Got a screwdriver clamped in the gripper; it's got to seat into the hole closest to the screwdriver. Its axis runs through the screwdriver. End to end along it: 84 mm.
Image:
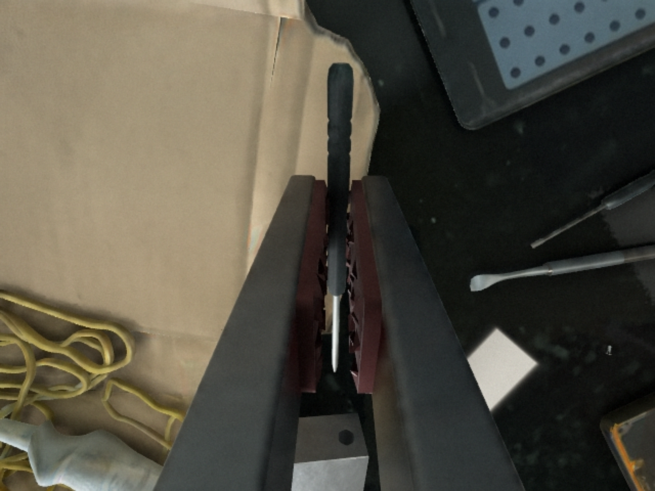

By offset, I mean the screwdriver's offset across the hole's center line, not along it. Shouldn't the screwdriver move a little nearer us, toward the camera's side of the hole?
Yes

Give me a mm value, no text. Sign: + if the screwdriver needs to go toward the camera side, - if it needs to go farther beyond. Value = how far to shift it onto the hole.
4

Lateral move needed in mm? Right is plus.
6 mm

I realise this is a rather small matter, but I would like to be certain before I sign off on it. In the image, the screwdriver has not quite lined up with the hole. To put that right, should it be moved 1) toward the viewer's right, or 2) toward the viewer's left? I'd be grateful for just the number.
1

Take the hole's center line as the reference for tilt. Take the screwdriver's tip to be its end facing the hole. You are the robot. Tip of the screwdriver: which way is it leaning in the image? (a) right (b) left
a

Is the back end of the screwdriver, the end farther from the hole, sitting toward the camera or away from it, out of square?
Toward the camera

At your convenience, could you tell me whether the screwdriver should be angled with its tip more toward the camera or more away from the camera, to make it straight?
Toward
